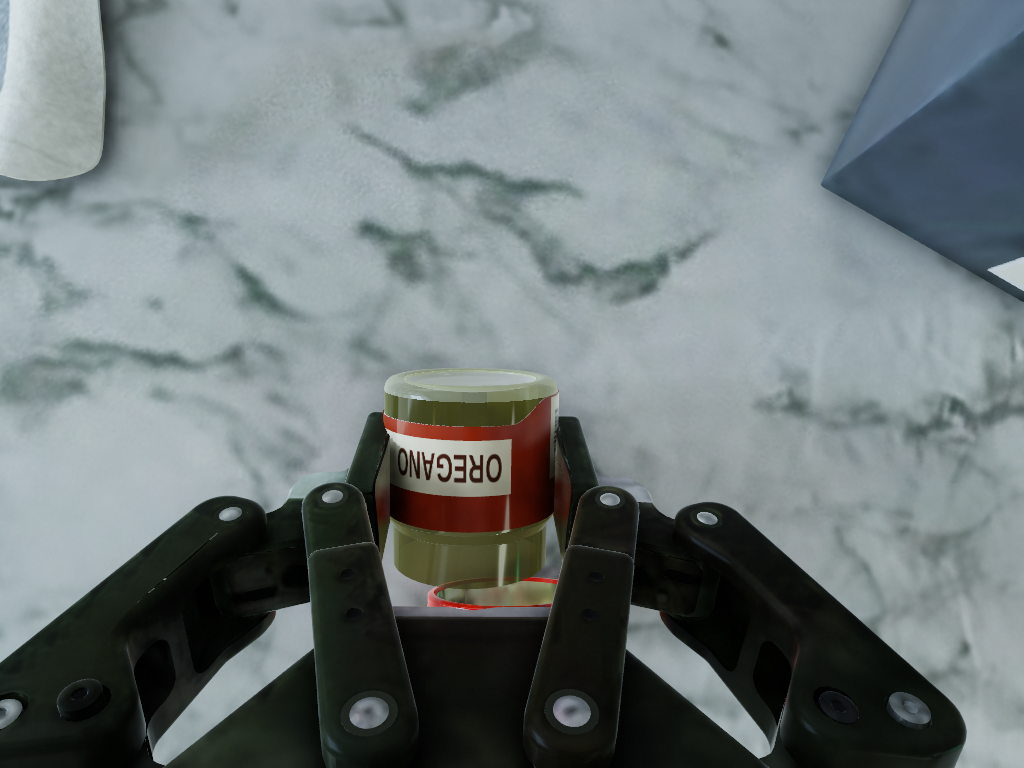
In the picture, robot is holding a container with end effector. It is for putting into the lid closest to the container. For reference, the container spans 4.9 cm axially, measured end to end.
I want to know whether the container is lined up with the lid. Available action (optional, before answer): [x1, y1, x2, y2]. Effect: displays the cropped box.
[220, 250, 660, 690]
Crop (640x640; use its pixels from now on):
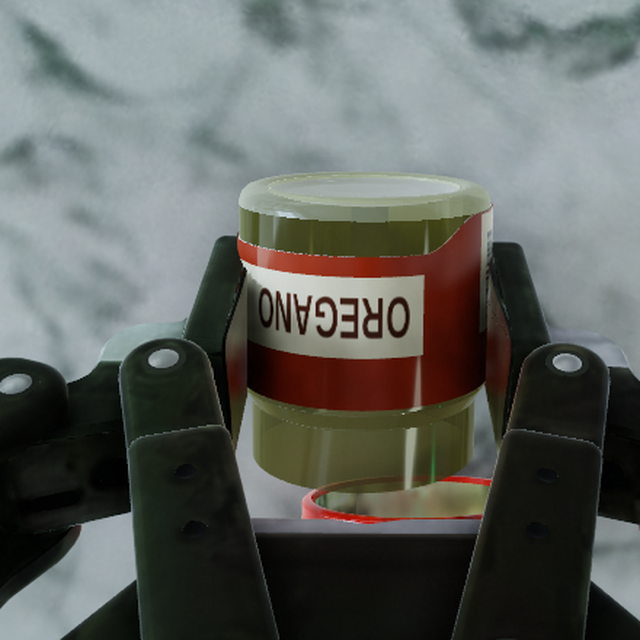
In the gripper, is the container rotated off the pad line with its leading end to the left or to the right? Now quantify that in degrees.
1° right
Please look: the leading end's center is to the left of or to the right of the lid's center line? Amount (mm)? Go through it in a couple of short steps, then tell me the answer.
Leading end at [363, 446], lid at [419, 495]
Gap along the axis ≈ 9.9 mm
Pushed straight in, it lands at [364, 502]
Its miss has a component of 55.3 px to the left
Scale that way ≈ 5.42 px/mm
Offset = 55.3 / 5.42 = 10.2 mm
So: 10.2 mm left
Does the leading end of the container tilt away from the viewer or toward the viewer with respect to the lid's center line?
Away
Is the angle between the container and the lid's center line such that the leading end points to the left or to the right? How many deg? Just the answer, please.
1° left
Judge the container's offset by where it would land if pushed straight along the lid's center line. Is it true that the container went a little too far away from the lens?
No
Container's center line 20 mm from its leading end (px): [364, 340]
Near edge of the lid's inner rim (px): [423, 519]
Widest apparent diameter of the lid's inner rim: 218 px
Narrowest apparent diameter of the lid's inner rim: 44 px
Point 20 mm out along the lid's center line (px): [418, 386]
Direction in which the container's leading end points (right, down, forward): [-0.01, 0.99, 0.14]
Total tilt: 14°
